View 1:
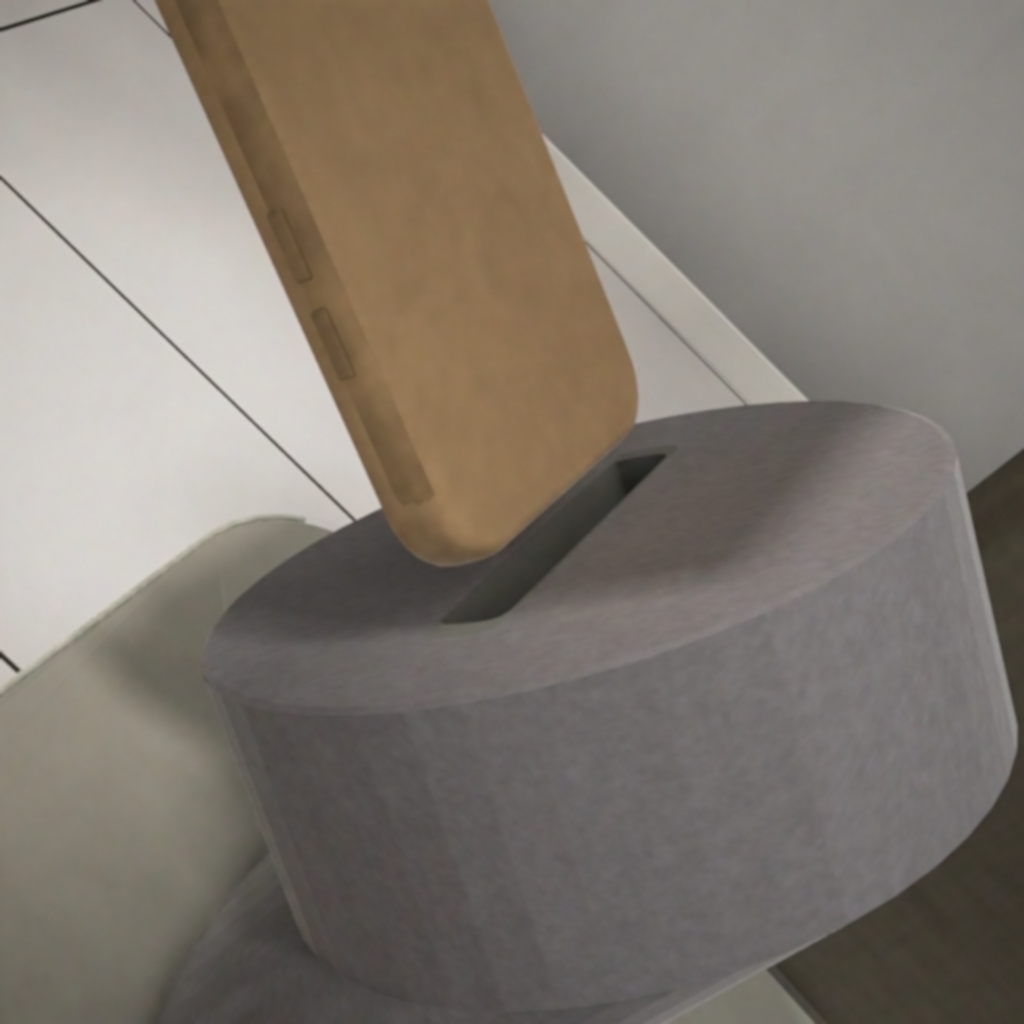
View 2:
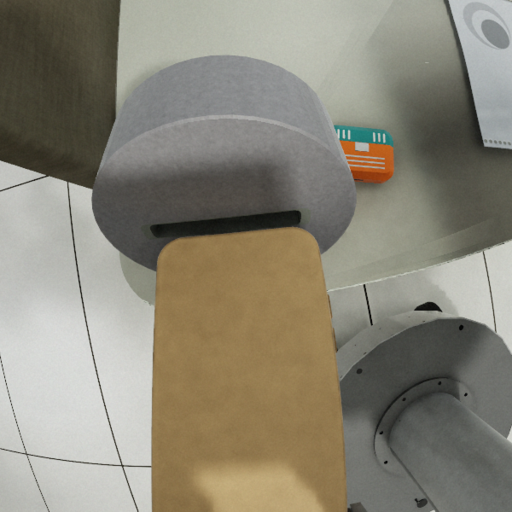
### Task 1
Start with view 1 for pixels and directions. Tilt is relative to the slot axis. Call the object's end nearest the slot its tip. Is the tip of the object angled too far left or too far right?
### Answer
Too far right

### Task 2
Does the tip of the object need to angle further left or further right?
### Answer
Further left

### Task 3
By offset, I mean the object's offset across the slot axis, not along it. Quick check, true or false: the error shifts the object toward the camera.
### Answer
True

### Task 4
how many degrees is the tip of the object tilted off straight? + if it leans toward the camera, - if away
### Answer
+3°

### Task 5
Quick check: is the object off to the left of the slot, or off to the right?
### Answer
It's off to the left.

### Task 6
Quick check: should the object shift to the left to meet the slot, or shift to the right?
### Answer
It should shift to the right.

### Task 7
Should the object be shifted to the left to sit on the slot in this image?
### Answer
No
